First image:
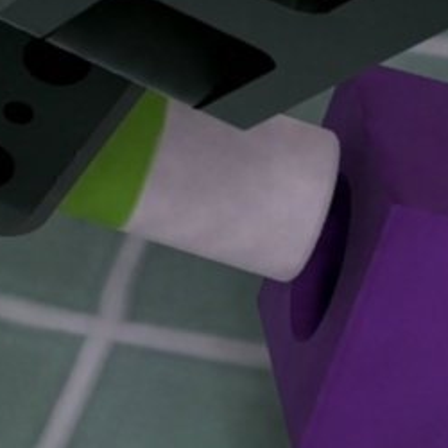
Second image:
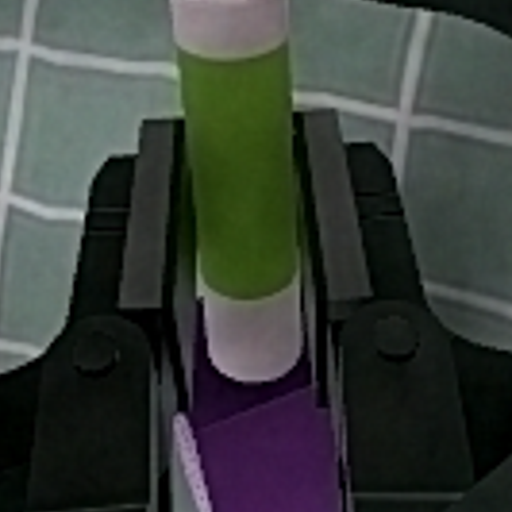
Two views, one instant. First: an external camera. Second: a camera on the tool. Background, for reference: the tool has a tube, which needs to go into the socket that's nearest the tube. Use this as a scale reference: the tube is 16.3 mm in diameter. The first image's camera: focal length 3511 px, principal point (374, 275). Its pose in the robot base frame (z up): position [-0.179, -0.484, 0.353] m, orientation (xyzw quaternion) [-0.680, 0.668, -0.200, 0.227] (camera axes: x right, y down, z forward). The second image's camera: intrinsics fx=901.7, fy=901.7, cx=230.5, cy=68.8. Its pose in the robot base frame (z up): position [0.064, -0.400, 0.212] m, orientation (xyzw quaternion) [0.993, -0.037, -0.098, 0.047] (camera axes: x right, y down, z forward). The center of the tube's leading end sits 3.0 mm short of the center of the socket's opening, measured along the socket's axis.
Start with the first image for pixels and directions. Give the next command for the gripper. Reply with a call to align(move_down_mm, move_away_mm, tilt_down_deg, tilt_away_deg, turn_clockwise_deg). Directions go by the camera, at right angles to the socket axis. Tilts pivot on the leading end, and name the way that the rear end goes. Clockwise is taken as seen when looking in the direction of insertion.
align(4.8, 4.2, 4, -3, 0)
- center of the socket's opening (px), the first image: (319, 257)
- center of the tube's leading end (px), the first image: (313, 208)
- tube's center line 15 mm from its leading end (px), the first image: (176, 164)
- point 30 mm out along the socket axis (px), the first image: (44, 189)
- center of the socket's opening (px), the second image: (254, 335)
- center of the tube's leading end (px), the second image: (255, 348)
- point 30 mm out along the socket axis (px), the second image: (230, 202)
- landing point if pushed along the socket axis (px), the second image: (257, 361)
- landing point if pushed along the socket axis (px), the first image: (341, 215)
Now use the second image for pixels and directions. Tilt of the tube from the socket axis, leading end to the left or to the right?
left
